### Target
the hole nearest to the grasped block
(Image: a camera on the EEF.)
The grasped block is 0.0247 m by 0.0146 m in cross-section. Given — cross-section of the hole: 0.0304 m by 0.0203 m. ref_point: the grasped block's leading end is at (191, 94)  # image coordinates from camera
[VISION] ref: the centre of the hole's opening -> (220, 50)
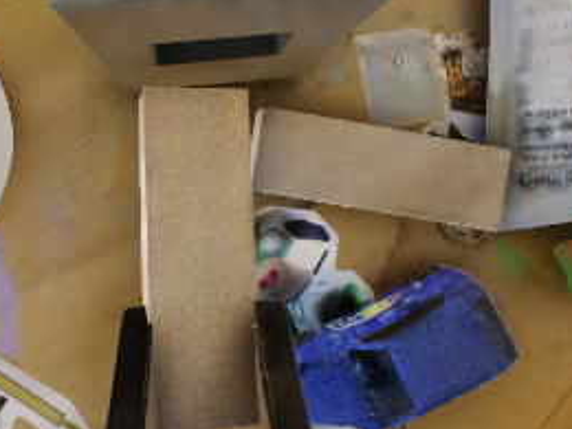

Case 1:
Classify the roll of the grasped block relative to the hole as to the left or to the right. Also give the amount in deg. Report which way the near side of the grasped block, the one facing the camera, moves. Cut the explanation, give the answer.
right, 10 degrees
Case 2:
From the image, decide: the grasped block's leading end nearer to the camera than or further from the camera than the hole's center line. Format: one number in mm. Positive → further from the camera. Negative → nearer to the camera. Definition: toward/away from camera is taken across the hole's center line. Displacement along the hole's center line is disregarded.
8
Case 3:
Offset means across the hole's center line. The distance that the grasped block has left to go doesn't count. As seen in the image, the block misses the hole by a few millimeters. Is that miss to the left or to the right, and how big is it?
To the left, 8 mm
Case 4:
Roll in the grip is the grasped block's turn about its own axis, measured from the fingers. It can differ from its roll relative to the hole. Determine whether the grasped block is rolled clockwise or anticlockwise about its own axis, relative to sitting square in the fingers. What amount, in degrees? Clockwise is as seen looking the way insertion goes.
clockwise, 12 degrees
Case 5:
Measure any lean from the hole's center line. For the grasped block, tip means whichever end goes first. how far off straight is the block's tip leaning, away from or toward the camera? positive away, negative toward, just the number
+4°
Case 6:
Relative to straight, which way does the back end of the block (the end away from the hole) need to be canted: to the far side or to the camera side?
Far side
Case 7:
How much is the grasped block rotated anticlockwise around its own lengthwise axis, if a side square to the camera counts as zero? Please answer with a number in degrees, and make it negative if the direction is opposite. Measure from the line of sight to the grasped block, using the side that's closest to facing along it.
-10
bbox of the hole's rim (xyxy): [149, 31, 295, 66]
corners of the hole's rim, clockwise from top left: (149, 44), (295, 31), (277, 55), (156, 66)
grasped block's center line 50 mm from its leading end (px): (198, 304)
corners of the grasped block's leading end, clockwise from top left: (142, 86), (248, 88), (232, 100), (138, 99)
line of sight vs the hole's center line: 76 degrees
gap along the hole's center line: 8 mm
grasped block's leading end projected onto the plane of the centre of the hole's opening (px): (188, 61)
